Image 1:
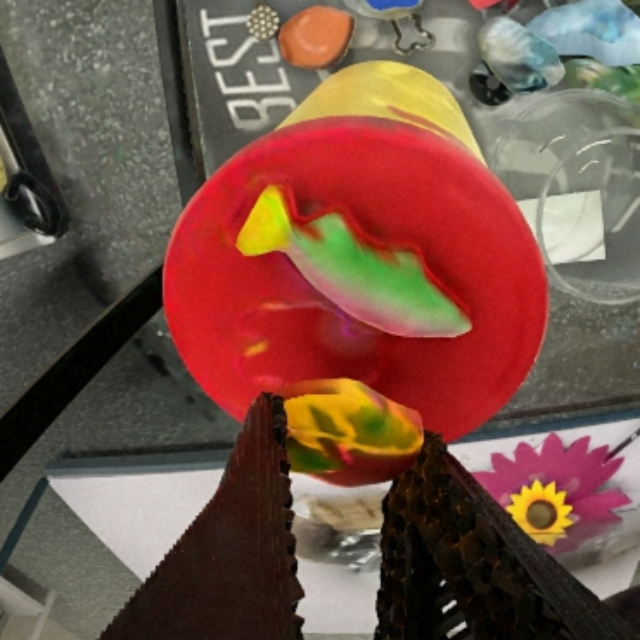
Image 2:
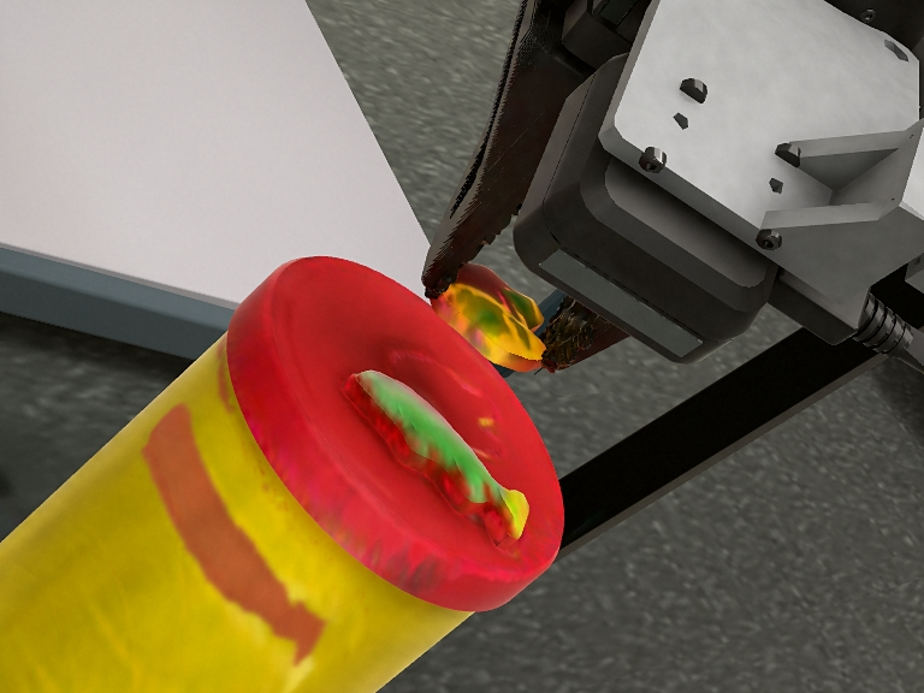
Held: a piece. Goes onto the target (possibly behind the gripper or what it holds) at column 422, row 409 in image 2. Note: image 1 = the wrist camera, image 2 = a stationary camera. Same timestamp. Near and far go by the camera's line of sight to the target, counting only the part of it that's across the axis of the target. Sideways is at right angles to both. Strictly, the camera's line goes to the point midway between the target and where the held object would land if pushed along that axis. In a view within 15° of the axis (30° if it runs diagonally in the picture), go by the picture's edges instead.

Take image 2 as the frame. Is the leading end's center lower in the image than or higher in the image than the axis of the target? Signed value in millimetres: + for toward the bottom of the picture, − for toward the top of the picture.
-5.1

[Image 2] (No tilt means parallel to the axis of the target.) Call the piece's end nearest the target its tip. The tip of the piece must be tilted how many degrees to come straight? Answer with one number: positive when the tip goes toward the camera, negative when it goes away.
+3°

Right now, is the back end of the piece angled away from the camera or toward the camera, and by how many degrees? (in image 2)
Toward the camera, 3 degrees

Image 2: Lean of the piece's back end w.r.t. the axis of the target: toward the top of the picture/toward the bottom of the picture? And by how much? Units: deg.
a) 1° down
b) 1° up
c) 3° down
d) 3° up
d

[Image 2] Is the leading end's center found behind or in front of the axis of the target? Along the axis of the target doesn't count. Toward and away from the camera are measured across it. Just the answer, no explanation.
Behind

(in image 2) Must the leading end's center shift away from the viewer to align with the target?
No

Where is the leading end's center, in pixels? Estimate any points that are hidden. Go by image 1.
[340, 428]

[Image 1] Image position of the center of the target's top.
[350, 330]

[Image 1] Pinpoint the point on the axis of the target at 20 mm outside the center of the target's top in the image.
[341, 391]

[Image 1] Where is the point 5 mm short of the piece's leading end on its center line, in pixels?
[339, 447]

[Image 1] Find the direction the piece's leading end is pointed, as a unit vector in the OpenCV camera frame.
[0.05, -0.63, 0.78]

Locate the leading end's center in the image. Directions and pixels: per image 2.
[484, 322]

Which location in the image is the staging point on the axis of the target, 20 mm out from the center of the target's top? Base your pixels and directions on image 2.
[484, 353]

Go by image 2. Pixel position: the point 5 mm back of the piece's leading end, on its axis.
[498, 307]

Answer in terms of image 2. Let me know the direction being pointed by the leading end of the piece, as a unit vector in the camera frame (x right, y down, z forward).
[-0.62, 0.63, 0.46]

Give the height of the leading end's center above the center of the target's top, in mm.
22.3 mm

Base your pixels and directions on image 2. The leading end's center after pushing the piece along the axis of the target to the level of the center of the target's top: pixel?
[415, 384]

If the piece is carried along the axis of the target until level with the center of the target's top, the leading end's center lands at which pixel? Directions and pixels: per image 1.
[350, 357]
